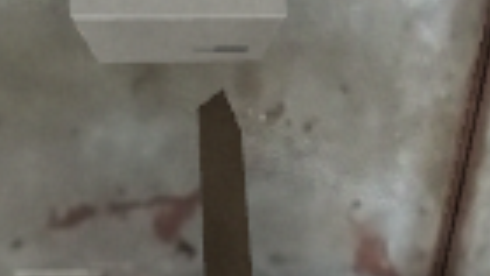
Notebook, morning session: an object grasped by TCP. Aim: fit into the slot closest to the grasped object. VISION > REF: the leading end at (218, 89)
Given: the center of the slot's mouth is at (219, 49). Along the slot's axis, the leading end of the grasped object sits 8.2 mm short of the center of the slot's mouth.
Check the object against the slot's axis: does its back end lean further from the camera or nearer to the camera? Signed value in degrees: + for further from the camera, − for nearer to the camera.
1
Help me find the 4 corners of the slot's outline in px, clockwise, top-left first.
(191, 47), (248, 46), (246, 51), (190, 52)
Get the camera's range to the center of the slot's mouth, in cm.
12.8 cm
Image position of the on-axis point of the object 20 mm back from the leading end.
(223, 175)
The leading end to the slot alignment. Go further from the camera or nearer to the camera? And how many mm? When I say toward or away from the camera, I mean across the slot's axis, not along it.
Can't tell exactly from this view: somewhere between 11 mm nearer and 2 mm further. I'd look again from closer, or from another side.
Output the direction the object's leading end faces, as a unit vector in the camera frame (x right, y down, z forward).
[-0.06, -1.00, -0.02]
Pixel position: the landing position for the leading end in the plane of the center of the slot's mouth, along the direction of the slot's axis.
(217, 53)
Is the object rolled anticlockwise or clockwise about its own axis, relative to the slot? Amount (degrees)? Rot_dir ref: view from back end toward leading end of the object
Unclear from this view: probably between 32° clockwise and 6° anticlockwise. I'd look again from closer, or from another side.
